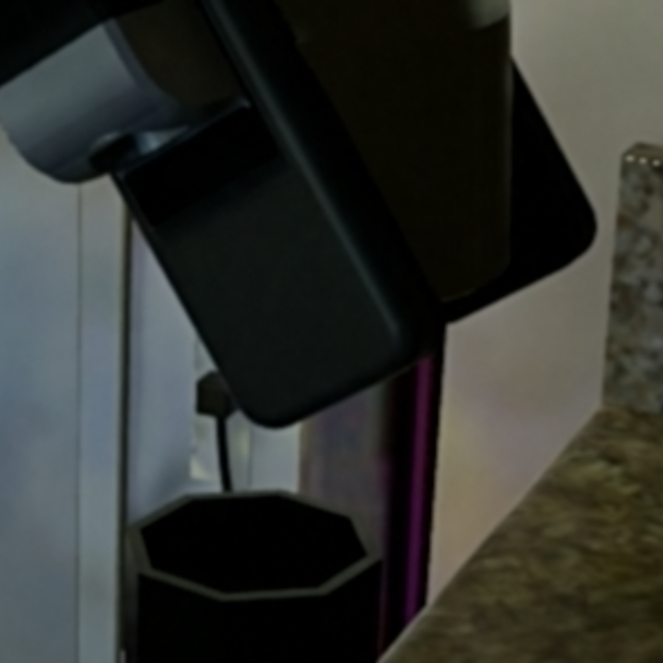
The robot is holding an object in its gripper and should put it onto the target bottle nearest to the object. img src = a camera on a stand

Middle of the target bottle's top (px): (253, 542)
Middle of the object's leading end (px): (346, 261)
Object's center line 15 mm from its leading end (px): (343, 111)
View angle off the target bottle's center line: 64 degrees
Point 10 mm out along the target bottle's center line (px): (255, 453)
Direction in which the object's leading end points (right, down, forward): [-0.02, 0.93, 0.36]
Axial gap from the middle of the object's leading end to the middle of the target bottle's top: 31.8 mm
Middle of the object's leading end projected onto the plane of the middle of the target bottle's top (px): (333, 553)

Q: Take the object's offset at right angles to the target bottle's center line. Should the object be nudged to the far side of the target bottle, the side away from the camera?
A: Yes

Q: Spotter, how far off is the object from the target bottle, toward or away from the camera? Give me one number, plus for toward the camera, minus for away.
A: +2.1 mm

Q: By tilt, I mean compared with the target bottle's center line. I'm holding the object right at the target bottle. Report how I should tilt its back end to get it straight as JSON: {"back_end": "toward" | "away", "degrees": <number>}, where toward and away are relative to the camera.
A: {"back_end": "toward", "degrees": 2}

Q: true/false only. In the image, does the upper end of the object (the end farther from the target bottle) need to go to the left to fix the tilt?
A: false

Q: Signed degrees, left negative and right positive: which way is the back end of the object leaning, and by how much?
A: -3°
